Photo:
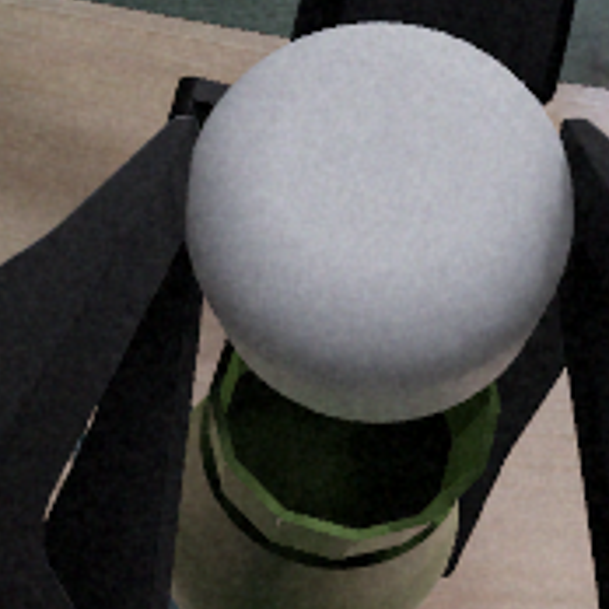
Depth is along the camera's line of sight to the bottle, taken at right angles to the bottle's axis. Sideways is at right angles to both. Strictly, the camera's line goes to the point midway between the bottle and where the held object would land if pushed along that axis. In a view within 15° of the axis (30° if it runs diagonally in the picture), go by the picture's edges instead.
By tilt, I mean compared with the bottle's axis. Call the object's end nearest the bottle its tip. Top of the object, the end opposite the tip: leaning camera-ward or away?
Camera-ward

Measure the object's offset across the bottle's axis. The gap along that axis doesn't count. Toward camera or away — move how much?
16 mm toward the camera.

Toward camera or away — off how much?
16 mm away from the camera.

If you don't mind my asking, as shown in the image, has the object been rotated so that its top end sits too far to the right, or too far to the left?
Its top end sits 5° too far to the left.
